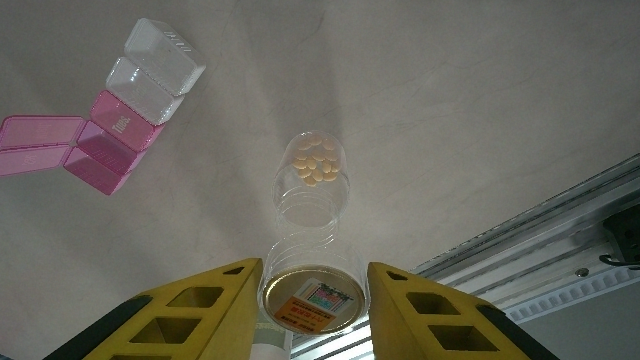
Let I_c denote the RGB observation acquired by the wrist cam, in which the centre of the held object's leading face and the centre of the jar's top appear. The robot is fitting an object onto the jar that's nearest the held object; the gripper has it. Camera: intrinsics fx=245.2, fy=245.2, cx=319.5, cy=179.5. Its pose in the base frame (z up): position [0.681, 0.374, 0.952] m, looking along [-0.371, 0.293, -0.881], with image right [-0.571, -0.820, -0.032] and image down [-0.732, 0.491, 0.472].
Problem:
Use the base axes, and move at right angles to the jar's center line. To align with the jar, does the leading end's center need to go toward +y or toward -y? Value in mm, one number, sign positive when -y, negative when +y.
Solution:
-8.0
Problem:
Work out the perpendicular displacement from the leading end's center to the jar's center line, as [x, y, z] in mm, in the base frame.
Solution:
[-0.7, 8.0, 0.0]
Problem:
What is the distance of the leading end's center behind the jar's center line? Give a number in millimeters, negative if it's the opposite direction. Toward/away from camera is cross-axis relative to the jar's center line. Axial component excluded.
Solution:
-5.7
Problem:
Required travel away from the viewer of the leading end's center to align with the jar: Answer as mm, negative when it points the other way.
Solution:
5.7
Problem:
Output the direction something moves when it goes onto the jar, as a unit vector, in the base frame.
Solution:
[0.00, 0.00, -1.00]
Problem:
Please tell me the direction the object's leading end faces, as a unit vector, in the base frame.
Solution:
[-0.02, 0.02, -1.00]
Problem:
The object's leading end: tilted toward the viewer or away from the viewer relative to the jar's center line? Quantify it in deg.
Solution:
2° away
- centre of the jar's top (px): (306, 228)
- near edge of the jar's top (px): (308, 201)
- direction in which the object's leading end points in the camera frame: [0.03, -0.45, 0.89]
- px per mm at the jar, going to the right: 1.9
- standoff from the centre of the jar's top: 31.4 mm
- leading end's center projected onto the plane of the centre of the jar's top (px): (318, 220)
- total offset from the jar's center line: 8.1 mm
